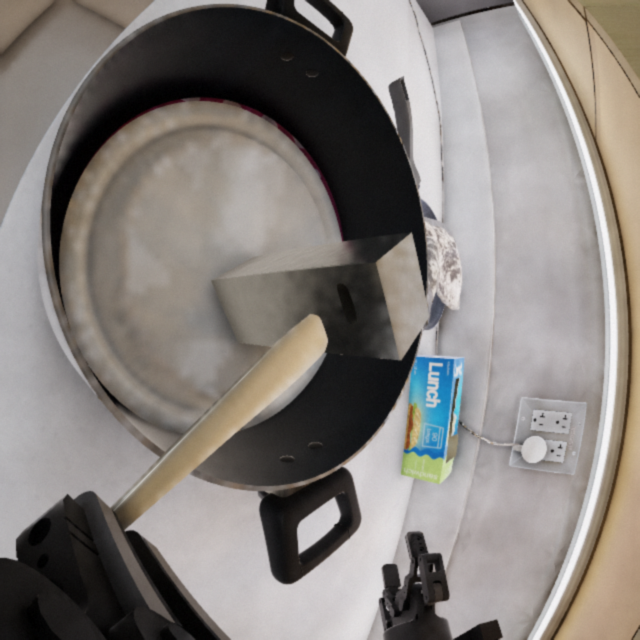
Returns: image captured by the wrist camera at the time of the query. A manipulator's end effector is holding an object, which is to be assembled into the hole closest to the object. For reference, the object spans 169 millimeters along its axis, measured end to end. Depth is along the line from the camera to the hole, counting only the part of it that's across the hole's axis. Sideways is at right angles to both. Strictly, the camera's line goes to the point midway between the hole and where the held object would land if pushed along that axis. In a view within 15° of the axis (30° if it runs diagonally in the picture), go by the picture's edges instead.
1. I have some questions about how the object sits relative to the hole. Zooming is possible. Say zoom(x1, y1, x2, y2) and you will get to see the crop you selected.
zoom(160, 240, 380, 460)
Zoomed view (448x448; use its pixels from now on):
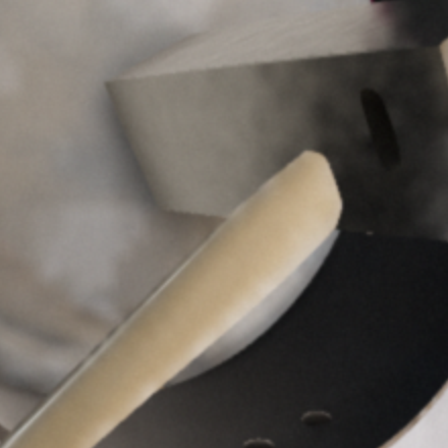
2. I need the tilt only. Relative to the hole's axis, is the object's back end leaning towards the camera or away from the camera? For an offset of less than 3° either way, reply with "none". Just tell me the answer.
none
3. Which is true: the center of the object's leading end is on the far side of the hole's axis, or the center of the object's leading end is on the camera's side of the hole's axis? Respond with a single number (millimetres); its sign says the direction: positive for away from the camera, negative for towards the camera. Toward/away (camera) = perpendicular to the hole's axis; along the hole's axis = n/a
-5.7
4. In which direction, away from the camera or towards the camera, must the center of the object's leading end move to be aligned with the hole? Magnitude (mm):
Away, 5.7 mm
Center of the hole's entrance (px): (382, 131)
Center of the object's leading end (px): (330, 181)
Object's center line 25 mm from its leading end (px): (231, 275)
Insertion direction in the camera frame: [0.56, -0.49, 0.66]
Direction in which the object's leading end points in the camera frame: [0.55, -0.50, 0.66]
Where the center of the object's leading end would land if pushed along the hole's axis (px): (399, 117)
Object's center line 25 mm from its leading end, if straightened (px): (230, 273)
